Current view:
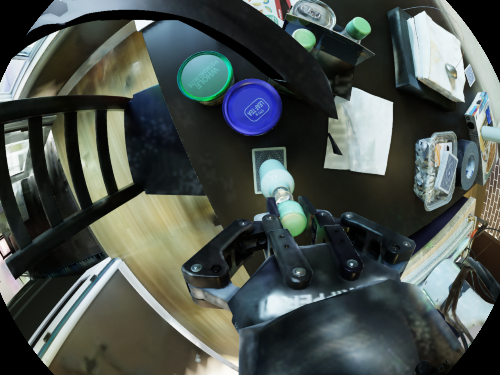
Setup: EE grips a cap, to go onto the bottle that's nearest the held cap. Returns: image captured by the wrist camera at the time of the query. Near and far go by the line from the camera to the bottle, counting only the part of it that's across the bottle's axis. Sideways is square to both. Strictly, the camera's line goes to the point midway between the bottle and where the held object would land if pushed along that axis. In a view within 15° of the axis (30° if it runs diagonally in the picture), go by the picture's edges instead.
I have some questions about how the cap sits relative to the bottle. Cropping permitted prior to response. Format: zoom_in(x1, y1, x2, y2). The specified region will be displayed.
zoom_in(250, 140, 350, 240)
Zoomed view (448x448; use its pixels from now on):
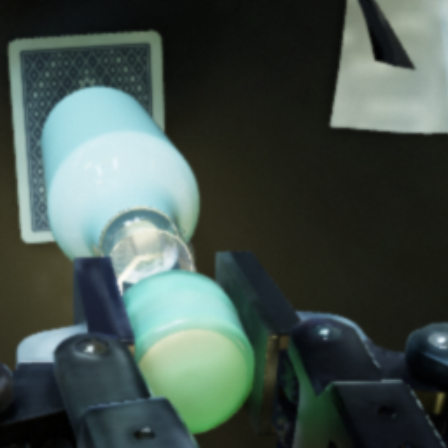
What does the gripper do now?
Shift the cap 6.2 mm away from the viewer. Then guide it straight on.
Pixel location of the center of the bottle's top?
(157, 291)
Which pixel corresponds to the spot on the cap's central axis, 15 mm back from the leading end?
(185, 366)
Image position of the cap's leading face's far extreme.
(191, 380)
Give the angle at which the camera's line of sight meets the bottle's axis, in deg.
25 deg
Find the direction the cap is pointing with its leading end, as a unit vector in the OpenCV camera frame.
[0.02, -0.32, 0.95]
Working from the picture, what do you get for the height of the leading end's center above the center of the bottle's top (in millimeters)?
32.5 mm
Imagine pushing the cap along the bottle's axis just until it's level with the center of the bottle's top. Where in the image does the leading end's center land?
(148, 268)
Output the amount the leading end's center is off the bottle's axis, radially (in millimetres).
6.2 mm
